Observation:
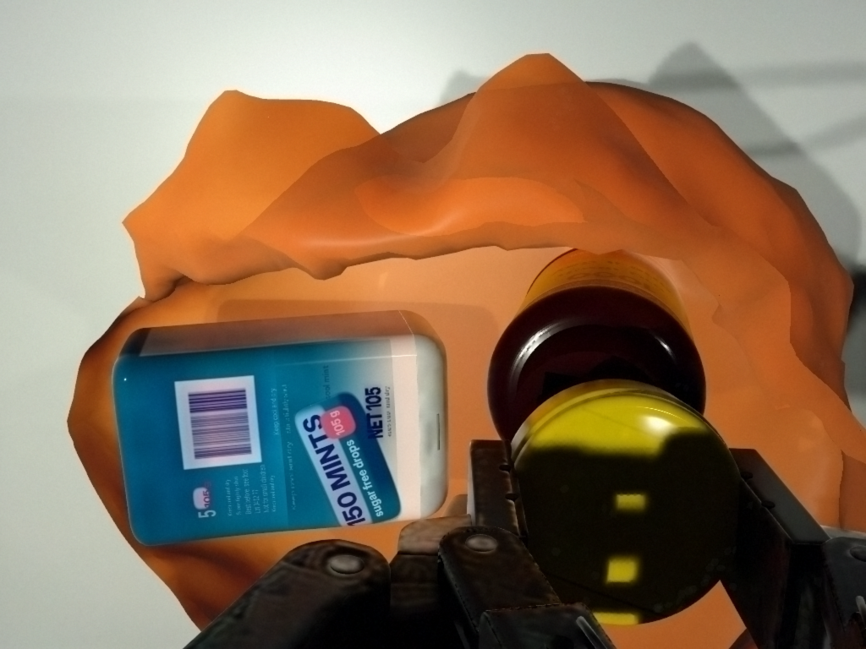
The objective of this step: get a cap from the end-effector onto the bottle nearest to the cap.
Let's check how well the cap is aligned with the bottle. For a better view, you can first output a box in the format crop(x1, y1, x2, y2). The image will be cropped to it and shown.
crop(460, 240, 860, 640)
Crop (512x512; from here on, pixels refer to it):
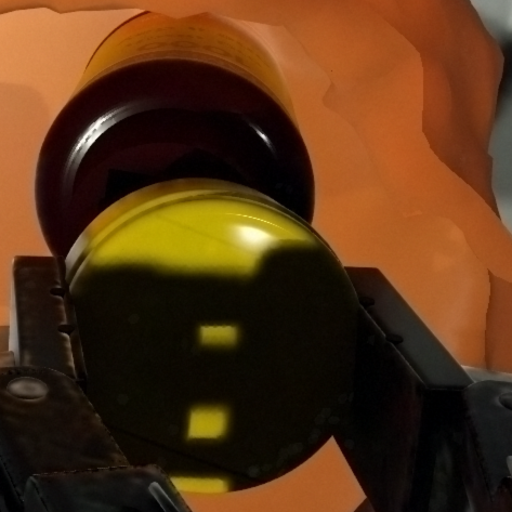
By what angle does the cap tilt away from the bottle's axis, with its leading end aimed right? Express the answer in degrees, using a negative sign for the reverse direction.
-10.4
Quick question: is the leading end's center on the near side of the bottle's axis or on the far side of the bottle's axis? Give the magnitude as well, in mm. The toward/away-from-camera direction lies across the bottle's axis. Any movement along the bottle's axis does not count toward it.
far side, 3 mm
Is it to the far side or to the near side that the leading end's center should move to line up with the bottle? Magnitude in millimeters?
near side, 3 mm
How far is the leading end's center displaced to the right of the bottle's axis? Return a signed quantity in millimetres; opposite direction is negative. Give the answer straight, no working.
5
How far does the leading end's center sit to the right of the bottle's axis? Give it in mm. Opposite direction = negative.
5
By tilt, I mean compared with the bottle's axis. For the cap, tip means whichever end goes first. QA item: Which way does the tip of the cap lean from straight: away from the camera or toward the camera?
The tip leans 5.5° away from the camera.
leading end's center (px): (193, 316)
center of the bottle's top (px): (165, 241)
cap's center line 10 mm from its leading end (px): (206, 339)
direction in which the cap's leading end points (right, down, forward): [0.02, -0.14, 0.99]
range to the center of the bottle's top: 19.2 cm
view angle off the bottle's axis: 19.0 deg
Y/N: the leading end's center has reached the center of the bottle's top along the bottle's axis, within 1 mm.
no
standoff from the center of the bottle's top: 22 mm
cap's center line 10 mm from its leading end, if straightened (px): (192, 344)
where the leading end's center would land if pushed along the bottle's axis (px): (196, 262)
